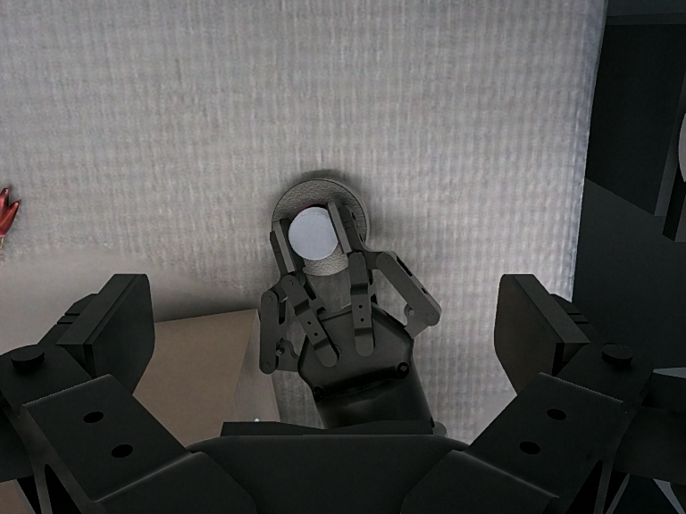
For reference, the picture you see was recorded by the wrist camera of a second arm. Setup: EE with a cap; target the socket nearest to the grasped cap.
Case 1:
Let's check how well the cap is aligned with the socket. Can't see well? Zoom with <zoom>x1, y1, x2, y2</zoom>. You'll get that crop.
<zoom>250, 180, 360, 290</zoom>
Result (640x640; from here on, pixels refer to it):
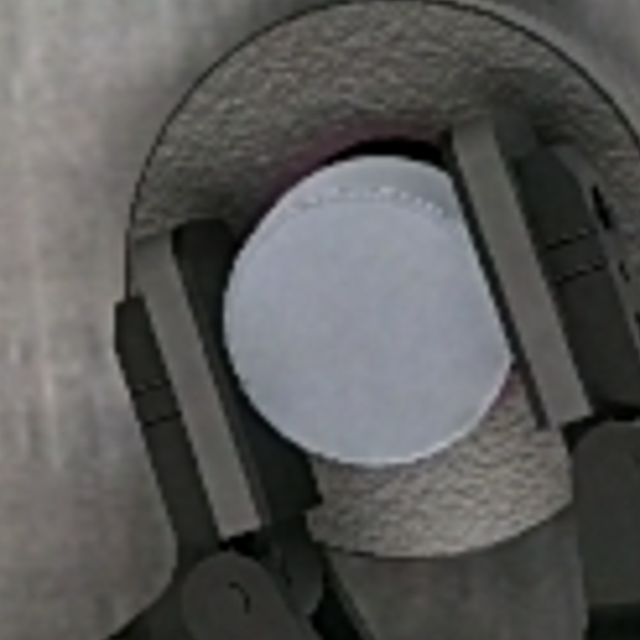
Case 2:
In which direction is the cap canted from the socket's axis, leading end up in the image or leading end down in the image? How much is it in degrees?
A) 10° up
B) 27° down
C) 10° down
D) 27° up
A
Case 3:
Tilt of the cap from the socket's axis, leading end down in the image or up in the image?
Up
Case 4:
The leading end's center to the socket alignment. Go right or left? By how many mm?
0.3 mm right
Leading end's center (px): (389, 290)
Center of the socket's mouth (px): (397, 282)
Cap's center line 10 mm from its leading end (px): (375, 315)
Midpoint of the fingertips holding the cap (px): (345, 226)
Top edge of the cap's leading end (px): (383, 153)
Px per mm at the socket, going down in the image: 8.1
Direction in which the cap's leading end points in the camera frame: [0.13, -0.33, 0.93]
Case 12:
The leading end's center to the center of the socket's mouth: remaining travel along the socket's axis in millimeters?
Hard to tell when looking along the axis: about 0 to 34 mm. A side view would settle it.
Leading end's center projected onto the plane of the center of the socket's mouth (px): (394, 287)
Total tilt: 10°
